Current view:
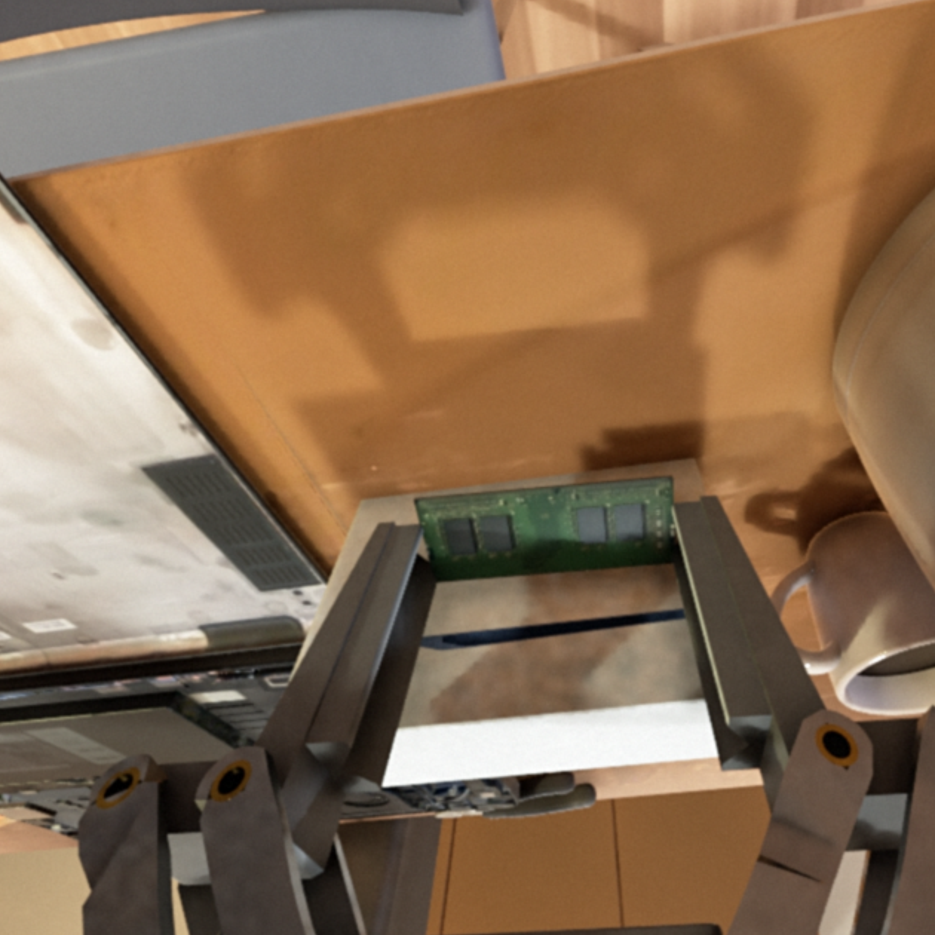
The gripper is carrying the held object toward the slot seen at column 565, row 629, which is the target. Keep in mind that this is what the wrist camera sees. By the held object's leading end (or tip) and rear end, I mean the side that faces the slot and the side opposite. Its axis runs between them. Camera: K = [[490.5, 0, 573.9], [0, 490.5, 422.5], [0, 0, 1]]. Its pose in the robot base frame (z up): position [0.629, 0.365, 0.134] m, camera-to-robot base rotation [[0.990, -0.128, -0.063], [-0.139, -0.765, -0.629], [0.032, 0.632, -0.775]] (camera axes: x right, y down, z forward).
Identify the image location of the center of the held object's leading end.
[554, 572]

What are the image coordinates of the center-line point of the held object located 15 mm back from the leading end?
[547, 529]

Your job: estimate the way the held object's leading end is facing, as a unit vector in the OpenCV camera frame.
[0.10, 0.92, 0.38]

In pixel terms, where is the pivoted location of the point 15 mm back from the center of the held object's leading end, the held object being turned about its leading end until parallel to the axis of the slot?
[545, 541]

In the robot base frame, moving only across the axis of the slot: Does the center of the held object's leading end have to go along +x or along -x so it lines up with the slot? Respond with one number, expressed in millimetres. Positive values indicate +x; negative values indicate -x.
+2

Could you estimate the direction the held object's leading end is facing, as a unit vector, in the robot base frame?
[-0.04, -0.96, 0.29]

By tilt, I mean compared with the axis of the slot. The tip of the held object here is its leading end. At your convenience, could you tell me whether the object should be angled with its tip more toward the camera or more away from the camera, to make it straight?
Away

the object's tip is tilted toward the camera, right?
yes

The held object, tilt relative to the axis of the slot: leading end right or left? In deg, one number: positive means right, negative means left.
-7

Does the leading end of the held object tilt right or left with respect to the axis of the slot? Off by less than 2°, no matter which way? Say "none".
Left

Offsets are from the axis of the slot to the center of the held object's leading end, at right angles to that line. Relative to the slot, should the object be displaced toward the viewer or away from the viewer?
Toward the viewer

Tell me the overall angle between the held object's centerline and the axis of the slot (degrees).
17
